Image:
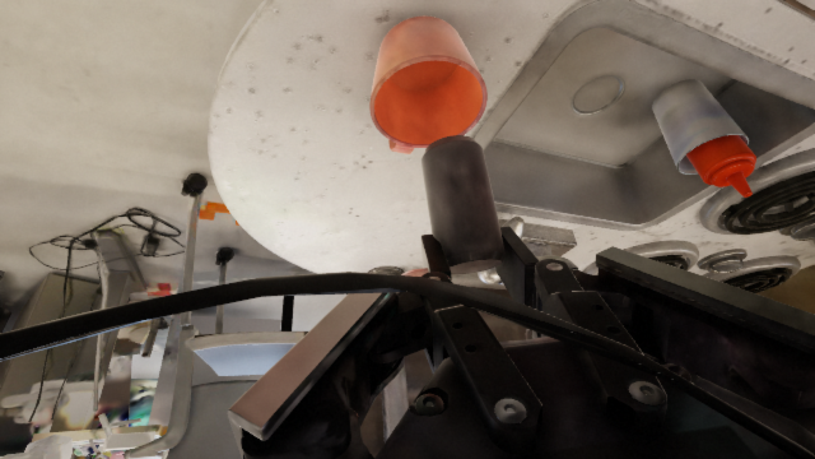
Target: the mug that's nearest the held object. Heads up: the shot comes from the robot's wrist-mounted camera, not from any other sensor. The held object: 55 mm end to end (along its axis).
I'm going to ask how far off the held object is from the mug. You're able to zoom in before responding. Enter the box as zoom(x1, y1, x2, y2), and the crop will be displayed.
zoom(250, 0, 580, 330)
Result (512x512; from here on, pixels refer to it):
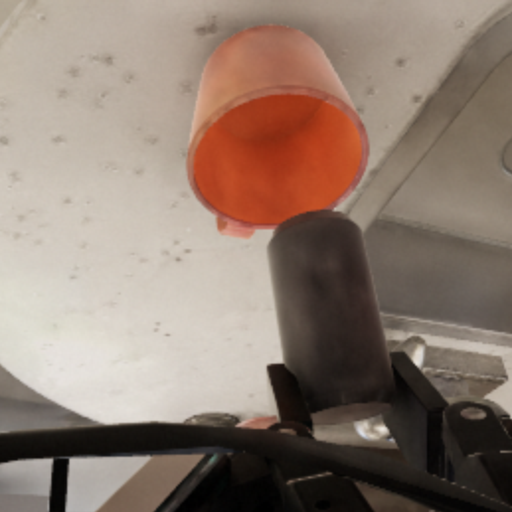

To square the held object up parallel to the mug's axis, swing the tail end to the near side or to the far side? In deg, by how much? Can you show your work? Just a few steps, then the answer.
If it were straight, the held object would be seen about 50° from end-on
It's seen about 61° from end-on
Its tail end leans 61 - 50 = 11° to the far side, so its leading end points to the near side
Answer: near side, 11 degrees
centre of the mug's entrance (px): [278, 168]
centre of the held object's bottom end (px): [311, 232]
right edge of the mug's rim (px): [362, 151]
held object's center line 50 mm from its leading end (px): [342, 397]
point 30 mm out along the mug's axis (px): [289, 242]
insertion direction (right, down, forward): [-0.08, -0.86, 0.50]
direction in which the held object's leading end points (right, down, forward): [-0.13, -0.94, 0.32]
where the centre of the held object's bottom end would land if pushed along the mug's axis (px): [299, 165]
